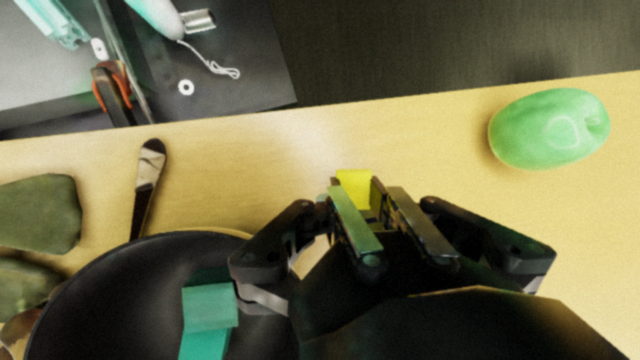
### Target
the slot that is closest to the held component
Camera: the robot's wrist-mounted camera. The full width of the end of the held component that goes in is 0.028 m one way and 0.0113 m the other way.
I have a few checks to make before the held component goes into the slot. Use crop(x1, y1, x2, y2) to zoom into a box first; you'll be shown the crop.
crop(300, 120, 420, 240)
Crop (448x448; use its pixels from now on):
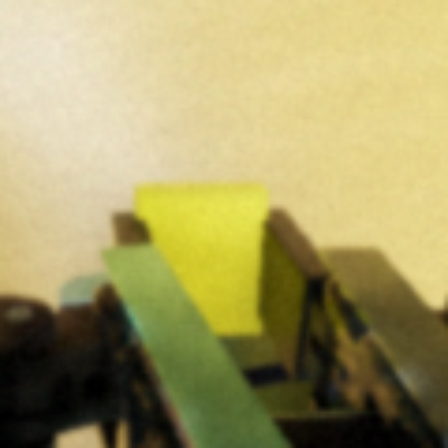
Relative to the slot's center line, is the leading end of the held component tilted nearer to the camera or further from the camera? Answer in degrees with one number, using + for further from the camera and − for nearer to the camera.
5
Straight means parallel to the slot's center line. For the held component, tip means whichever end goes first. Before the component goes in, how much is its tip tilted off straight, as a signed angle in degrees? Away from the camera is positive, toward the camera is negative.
+5°
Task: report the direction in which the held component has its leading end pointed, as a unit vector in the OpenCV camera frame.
[0.01, 0.98, 0.20]
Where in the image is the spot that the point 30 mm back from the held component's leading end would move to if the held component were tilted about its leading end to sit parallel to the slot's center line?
(177, 197)
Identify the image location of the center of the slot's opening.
(275, 373)
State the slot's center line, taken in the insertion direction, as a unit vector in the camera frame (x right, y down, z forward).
[0.15, 0.98, 0.09]
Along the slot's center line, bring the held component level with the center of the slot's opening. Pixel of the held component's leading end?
(203, 384)
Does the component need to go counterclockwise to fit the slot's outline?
Yes
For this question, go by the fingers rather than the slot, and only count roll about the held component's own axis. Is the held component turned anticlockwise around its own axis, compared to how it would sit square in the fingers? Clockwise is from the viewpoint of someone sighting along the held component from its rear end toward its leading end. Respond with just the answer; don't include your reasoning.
No
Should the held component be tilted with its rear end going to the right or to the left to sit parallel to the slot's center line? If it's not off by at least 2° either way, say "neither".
Left
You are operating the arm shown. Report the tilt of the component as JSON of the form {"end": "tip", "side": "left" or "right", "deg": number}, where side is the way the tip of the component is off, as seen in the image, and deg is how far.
{"end": "tip", "side": "left", "deg": 9}
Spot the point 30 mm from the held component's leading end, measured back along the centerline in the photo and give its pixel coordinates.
(198, 197)
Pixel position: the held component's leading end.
(195, 327)
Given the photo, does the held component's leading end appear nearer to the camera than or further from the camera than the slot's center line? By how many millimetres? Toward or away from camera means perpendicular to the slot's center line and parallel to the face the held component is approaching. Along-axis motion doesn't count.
Hard to tell from this view: somewhere between 13 mm nearer and 2 mm nearer. I'd look again from closer, or from another side.
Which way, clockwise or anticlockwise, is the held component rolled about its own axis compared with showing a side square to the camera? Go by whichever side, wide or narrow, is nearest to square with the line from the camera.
Anticlockwise
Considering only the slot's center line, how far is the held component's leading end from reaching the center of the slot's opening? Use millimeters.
13 mm
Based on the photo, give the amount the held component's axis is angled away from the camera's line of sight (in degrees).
71°
